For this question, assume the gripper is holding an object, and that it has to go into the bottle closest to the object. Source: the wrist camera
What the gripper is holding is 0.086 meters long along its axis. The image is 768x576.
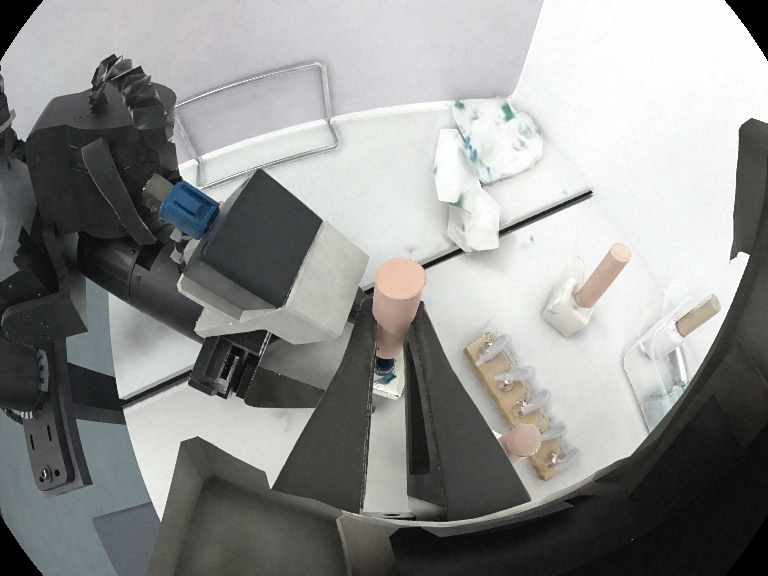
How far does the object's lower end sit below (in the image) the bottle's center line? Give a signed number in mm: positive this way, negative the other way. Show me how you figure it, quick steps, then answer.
Leading end at x=384, y=355, bottle at x=383, y=360
Gap along the axis ≈ 2.0 mm
Pushed straight in, it lands at x=384, y=356
Its miss has a component of 3.9 px up in the image
Scale that way ≈ 1.87 px/mm
Offset = 3.9 / 1.87 = 2.1 mm
Final answer: -2.1
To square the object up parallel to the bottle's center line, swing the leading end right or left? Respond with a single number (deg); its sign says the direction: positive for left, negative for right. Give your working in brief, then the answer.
Leading end at x=384, y=355
50 mm back along its center line: x=391, y=322
If it were straight, that would be at x=390, y=328
The difference has a component of 1.4 px right
At about 2.75 px/mm, that's 1.4 / 2.75 = 0.5 mm
Its top leans asin(0.5 / 50) = 1° that way, so its leading end points left
Final answer: -1
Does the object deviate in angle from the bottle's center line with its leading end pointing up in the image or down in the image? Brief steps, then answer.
Leading end at x=384, y=355
50 mm back along its center line: x=391, y=322
If it were straight, that would be at x=390, y=328
The difference has a component of 5.5 px up in the image
At about 2.63 px/mm, that's 5.5 / 2.63 = 2.1 mm
Its top leans asin(2.1 / 50) = 2° that way, so its leading end points down in the image
Final answer: Down
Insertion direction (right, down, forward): [-0.04, 0.41, 0.91]
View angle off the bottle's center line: 11°
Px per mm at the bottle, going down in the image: 1.9
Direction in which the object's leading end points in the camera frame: [-0.05, 0.45, 0.89]
